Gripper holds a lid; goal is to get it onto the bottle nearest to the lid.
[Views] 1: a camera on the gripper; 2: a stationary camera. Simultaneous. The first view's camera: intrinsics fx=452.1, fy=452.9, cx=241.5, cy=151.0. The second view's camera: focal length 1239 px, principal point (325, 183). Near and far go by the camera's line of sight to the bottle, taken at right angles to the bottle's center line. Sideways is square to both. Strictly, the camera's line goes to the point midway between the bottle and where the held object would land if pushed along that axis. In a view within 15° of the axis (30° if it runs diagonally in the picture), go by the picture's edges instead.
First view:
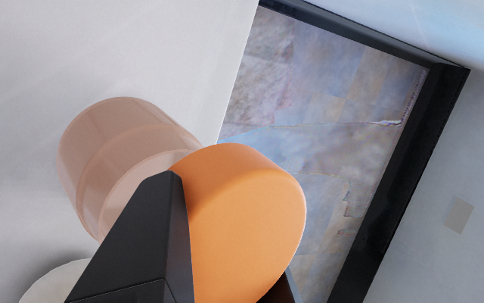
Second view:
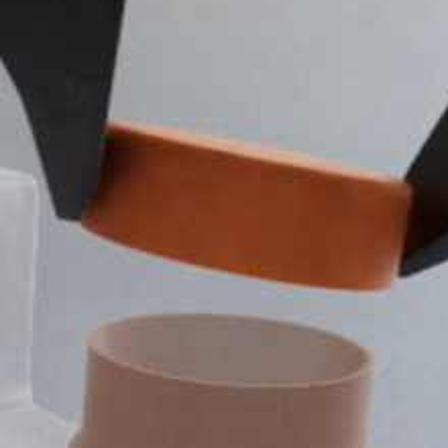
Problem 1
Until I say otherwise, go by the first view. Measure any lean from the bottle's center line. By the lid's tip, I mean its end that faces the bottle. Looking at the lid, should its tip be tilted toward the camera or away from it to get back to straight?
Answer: away

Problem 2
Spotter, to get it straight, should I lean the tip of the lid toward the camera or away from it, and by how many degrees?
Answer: Away from the camera, 6.4°

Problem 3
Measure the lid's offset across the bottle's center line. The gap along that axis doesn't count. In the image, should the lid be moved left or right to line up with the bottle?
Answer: Left

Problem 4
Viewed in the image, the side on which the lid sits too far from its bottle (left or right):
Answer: Right

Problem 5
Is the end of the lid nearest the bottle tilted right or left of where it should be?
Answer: left

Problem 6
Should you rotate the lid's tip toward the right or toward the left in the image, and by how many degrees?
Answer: Toward the right, 2.4°
